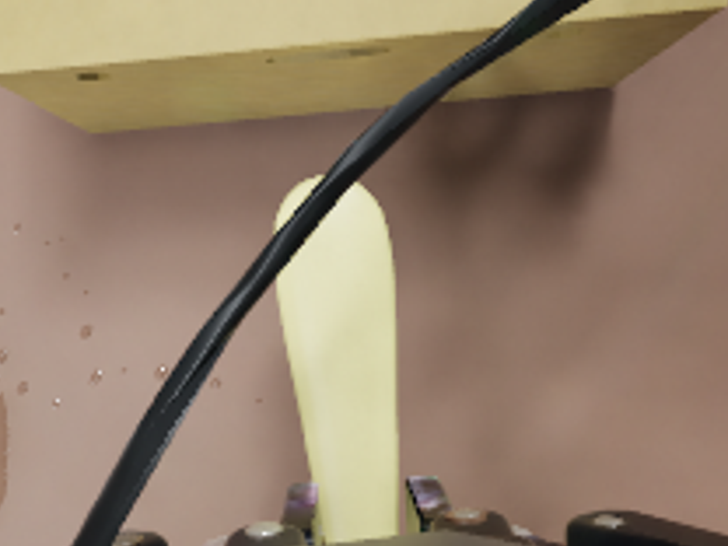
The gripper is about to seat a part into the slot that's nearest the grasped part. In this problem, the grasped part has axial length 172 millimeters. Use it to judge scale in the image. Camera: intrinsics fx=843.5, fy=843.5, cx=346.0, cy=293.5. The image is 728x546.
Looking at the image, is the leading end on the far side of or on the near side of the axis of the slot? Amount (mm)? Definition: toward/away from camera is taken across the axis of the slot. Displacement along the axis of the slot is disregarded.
Hard to tell from this view: probably between 2.0 mm to the near side and 9.0 mm to the far side. A closer look or another angle would help.
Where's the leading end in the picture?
(324, 175)
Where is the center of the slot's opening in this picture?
(328, 55)
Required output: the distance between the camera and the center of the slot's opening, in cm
16.6 cm
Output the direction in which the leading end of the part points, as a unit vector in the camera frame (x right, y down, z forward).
[-0.09, -1.00, -0.01]
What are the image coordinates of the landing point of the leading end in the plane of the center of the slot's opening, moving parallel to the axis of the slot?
(314, 62)
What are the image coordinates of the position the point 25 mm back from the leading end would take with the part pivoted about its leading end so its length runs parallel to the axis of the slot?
(336, 303)
